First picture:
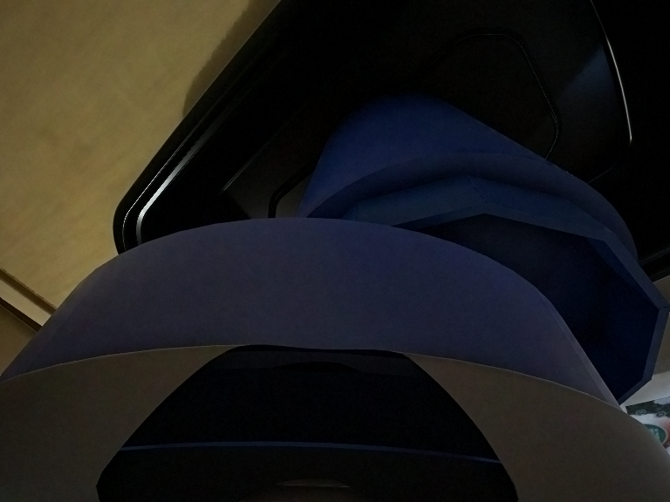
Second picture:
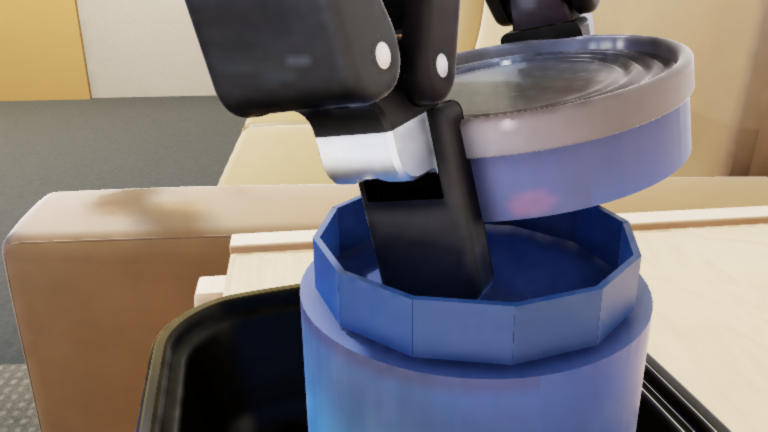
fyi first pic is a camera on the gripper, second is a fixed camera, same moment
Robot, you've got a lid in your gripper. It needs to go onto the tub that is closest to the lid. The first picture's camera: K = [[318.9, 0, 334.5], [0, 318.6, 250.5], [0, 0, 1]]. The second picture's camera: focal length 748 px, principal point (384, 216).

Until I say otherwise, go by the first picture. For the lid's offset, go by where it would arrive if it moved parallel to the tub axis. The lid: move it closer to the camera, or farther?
Farther
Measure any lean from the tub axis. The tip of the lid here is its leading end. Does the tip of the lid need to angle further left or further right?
Further right
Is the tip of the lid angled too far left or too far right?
Too far left
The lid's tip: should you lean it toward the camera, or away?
away
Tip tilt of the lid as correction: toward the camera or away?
As correction, the tip should be tilted 10° away from the camera.
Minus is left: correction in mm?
22.9 mm
